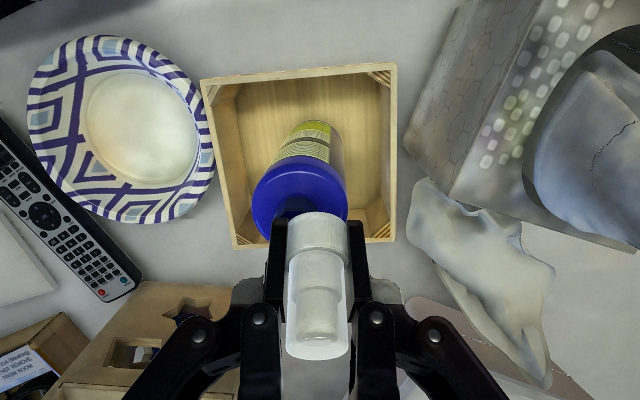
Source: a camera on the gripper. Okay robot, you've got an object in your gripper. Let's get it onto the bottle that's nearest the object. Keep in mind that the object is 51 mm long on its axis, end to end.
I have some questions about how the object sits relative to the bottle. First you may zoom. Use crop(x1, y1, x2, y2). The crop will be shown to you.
crop(220, 170, 450, 400)
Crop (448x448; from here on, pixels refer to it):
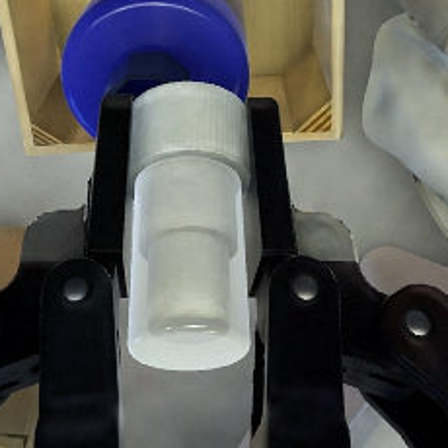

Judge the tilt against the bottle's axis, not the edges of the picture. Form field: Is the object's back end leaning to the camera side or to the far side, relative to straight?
The back end leans 25° to the far side.

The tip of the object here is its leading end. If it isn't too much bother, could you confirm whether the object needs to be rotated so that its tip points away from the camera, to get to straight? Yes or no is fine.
Yes

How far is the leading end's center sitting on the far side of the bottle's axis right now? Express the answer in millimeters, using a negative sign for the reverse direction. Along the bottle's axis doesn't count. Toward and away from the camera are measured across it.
-3.8

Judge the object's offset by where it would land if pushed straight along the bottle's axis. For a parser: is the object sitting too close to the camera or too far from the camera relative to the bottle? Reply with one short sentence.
It is too close to the camera.

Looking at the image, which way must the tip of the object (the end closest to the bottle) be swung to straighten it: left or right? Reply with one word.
right

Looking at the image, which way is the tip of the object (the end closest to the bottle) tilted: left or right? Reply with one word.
left
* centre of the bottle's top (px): [146, 113]
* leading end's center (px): [187, 119]
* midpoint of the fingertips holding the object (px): [187, 117]
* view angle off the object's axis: 53 deg
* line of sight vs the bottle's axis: 28 deg
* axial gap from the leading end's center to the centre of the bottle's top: 6.8 mm
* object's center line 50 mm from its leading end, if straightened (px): [172, 266]
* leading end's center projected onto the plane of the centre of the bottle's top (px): [189, 106]
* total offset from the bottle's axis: 10.4 mm
